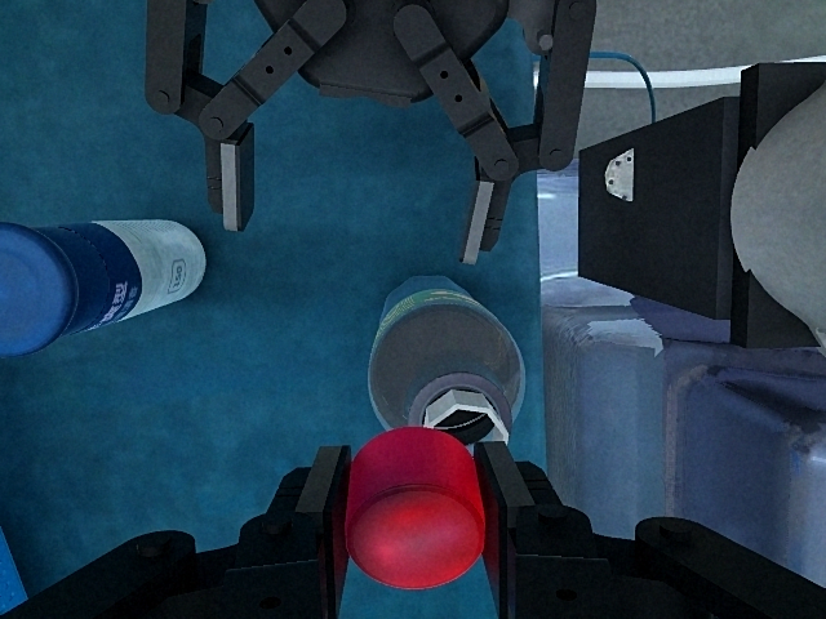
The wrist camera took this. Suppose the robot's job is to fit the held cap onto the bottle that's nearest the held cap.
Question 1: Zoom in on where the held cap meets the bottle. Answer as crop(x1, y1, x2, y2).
crop(280, 259, 640, 619)
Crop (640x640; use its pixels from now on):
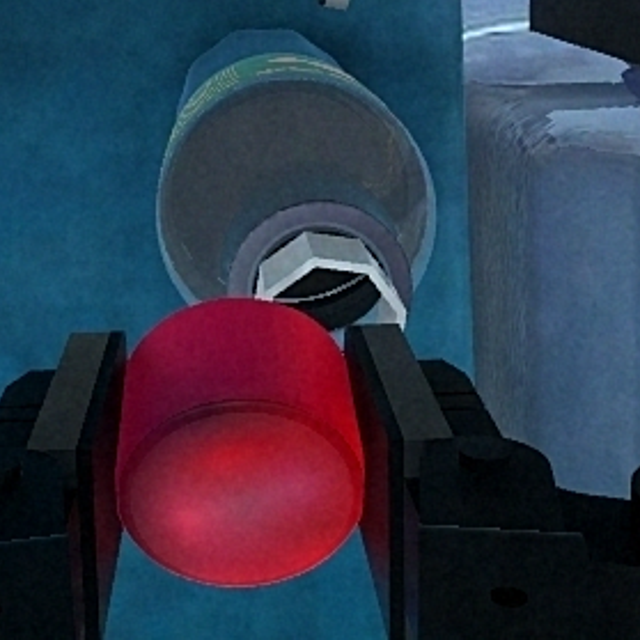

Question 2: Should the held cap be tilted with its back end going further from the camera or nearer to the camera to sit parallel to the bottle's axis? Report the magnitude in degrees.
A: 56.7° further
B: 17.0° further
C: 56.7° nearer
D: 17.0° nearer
D

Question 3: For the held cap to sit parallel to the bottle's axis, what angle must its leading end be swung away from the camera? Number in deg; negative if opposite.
17.0

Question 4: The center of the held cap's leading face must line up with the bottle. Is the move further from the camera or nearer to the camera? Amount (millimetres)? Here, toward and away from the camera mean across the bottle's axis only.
6.2 mm further

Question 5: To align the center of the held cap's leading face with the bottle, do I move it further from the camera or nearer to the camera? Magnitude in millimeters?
6.2 mm further
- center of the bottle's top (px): x=331, y=330
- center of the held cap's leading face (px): x=236, y=392
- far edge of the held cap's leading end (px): x=256, y=478
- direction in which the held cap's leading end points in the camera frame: [-0.03, -0.42, 0.91]
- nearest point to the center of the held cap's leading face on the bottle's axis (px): x=357, y=415
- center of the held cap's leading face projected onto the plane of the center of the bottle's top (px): x=231, y=311
